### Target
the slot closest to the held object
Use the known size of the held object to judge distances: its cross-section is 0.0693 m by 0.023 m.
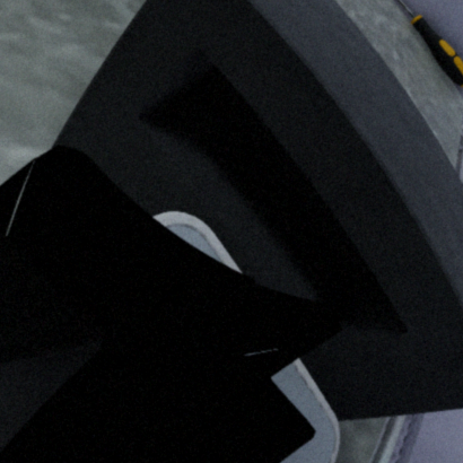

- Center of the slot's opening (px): x=274, y=217
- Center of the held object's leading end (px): x=246, y=335
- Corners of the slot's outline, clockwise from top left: x=196, y=45, x=409, y=332, x=323, y=352, x=134, y=117
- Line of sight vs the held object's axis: 61.5 degrees
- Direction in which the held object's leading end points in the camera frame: [0.58, -0.71, 0.40]
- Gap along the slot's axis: 15 mm
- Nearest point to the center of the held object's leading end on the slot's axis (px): x=238, y=258
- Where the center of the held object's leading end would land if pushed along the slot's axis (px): x=277, y=291
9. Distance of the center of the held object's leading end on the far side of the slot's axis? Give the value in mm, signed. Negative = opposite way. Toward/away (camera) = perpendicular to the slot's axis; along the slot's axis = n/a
17
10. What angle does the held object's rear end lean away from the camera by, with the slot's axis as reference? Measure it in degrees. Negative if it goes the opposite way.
7.3
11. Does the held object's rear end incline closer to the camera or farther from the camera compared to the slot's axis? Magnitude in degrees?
7.3 degrees farther
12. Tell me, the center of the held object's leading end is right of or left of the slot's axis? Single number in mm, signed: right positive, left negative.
10
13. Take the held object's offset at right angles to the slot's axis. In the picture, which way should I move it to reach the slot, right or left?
left
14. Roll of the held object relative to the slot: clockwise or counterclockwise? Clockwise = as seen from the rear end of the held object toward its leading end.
Clockwise
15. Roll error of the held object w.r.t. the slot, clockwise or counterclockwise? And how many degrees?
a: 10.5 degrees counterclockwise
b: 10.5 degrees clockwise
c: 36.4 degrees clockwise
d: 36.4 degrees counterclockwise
b
